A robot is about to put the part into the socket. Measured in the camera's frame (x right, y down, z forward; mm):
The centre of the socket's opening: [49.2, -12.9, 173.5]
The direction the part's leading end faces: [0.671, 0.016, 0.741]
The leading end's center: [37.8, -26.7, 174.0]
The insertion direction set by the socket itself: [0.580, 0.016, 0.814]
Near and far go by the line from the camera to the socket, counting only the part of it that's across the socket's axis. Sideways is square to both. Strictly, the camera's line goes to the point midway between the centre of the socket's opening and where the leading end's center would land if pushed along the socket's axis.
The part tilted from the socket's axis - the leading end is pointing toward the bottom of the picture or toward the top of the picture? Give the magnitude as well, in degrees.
2.2° up
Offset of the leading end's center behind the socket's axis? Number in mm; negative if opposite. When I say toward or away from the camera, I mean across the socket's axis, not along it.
+13.6
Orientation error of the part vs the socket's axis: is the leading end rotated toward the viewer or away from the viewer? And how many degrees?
6.3° toward
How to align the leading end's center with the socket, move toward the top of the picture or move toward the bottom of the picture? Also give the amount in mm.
9.8 mm down
